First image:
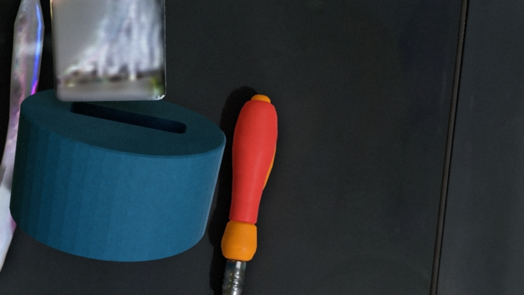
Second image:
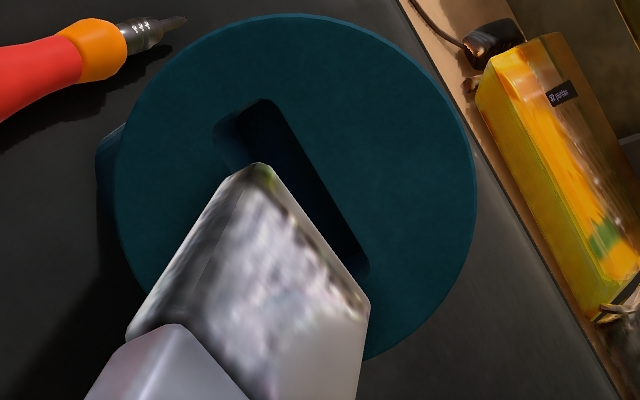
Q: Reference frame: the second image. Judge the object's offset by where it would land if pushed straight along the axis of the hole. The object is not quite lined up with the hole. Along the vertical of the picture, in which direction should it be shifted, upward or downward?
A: Upward

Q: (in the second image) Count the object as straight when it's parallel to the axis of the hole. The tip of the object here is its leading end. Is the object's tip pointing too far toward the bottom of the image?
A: No

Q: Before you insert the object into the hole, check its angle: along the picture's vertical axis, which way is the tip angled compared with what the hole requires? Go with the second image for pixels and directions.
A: Up

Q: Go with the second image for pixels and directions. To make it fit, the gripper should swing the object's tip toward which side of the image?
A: Left

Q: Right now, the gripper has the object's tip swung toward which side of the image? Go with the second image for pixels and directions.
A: Right

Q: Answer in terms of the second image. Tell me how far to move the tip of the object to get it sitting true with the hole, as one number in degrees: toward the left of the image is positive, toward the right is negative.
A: 6°

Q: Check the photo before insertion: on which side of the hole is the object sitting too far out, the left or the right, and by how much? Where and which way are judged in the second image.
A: The right, 2 mm
